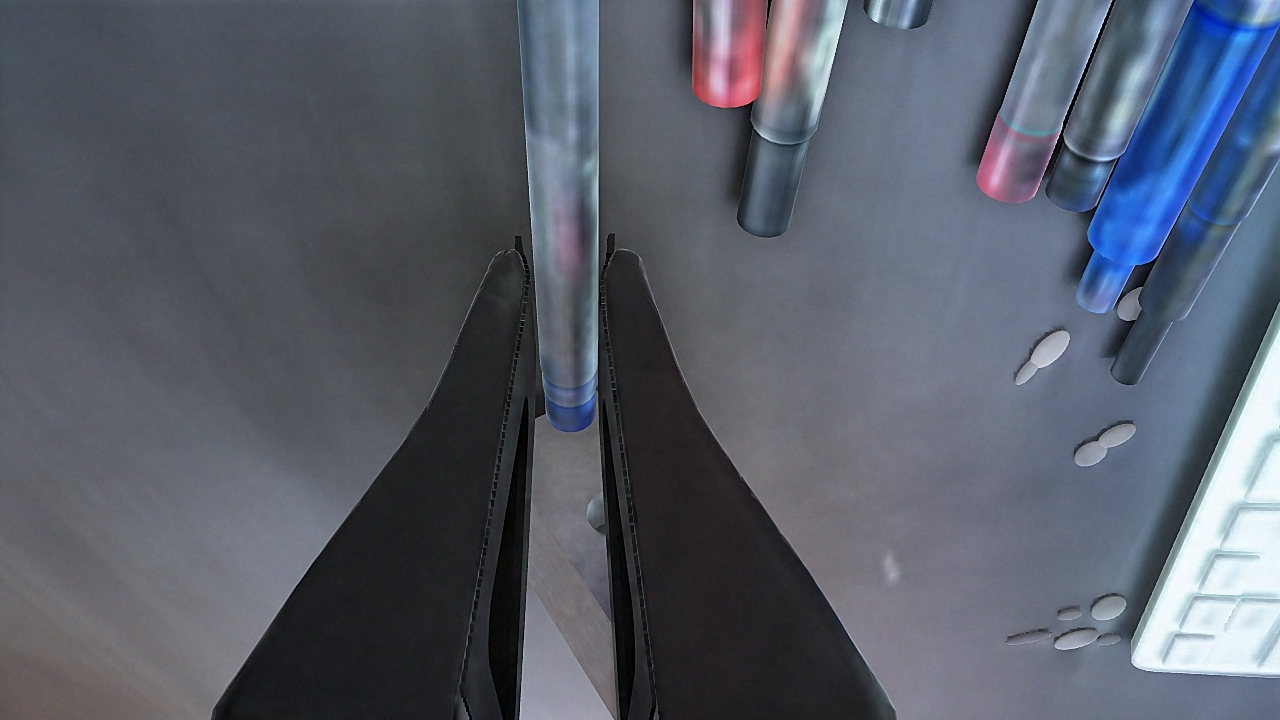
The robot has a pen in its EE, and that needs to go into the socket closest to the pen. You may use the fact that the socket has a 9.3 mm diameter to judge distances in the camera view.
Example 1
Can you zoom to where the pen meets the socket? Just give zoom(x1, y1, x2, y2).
zoom(440, 260, 780, 600)
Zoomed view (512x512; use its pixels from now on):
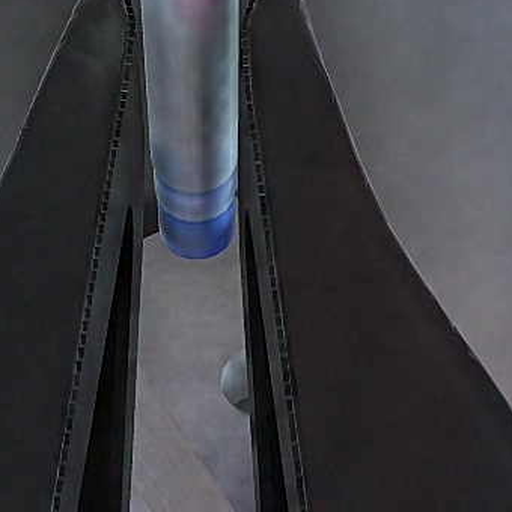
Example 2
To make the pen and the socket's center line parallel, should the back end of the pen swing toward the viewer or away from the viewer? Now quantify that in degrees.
0°
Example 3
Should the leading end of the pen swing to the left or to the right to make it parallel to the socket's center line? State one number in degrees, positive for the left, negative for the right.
0
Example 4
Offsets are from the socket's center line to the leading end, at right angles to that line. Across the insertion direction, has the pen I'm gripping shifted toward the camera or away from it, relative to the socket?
It has shifted away from the camera.
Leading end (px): (197, 232)
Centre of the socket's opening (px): (263, 380)
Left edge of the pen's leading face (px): (159, 232)
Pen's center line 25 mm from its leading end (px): (191, 65)
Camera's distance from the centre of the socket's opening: 18.4 cm
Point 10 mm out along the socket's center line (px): (264, 329)
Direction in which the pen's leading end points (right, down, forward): [-0.03, 0.64, 0.77]
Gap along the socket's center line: 21.8 mm
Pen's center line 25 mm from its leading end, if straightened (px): (192, 64)
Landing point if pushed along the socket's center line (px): (200, 350)
